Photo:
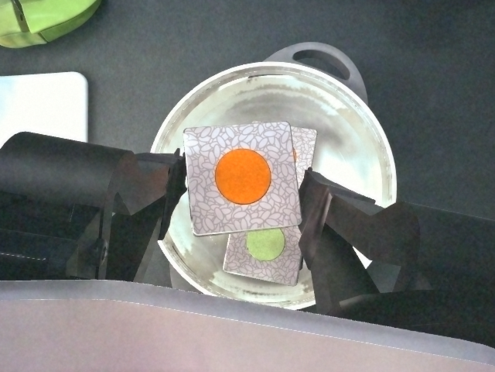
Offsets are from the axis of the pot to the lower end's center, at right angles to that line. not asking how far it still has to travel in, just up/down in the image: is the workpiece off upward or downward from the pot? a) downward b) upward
a
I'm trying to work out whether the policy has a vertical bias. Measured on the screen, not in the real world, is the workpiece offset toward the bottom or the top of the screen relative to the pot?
Bottom
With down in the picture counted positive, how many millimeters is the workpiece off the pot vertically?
4.4 mm
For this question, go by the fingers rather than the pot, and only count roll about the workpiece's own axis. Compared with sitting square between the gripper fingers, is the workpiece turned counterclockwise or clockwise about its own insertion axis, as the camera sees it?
Counterclockwise
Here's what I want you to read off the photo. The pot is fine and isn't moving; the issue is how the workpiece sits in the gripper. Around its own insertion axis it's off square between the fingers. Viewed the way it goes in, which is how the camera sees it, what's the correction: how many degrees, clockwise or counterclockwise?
16 degrees clockwise
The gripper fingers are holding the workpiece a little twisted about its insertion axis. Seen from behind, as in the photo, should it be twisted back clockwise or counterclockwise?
Clockwise
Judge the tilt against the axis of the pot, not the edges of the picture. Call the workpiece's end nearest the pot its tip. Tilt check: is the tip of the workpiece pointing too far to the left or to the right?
left
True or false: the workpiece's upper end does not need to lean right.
true
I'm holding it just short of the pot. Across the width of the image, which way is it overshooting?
To the left.
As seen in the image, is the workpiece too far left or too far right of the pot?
Too far left
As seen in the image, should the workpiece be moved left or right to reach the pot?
Right
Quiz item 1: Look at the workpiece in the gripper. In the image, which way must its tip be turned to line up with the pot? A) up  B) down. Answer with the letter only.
A
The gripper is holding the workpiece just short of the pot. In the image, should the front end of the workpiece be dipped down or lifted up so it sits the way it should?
up
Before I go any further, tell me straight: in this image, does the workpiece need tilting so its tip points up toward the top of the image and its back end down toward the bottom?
Yes
